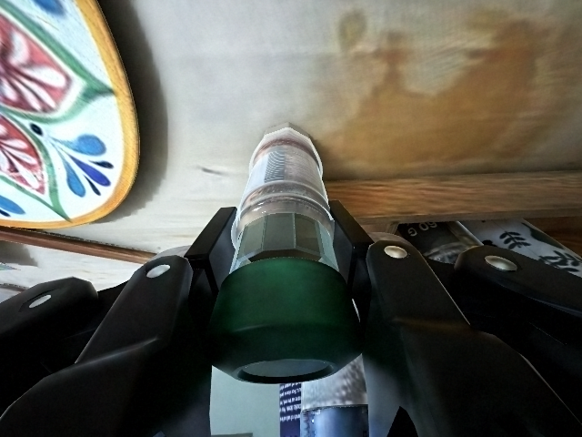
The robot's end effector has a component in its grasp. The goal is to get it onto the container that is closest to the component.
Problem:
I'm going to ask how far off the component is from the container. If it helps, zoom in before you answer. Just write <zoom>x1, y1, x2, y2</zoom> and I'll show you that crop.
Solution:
<zoom>200, 210, 400, 410</zoom>
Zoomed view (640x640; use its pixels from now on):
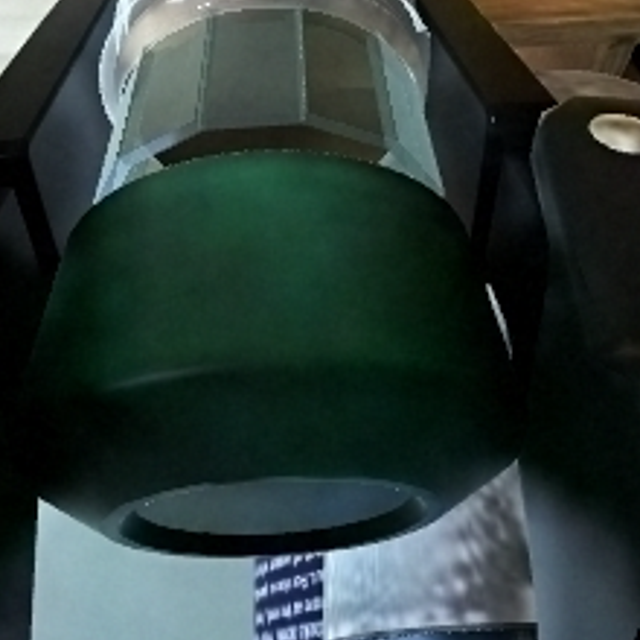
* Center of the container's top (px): (270, 228)
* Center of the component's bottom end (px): (269, 273)
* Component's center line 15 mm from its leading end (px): (273, 452)
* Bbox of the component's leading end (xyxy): [63, 147, 468, 355]
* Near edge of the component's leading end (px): (269, 147)
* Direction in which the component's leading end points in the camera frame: [-0.05, -0.64, 0.76]
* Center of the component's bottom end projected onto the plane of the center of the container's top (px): (269, 248)

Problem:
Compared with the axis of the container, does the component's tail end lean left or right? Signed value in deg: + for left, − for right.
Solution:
-1

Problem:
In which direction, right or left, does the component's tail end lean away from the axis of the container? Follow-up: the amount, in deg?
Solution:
Right, 1°

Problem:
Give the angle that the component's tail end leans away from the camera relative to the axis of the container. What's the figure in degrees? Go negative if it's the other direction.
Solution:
0

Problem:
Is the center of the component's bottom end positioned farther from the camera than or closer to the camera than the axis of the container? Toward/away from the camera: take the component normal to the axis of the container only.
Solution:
Farther
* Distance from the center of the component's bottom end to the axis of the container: 4 mm
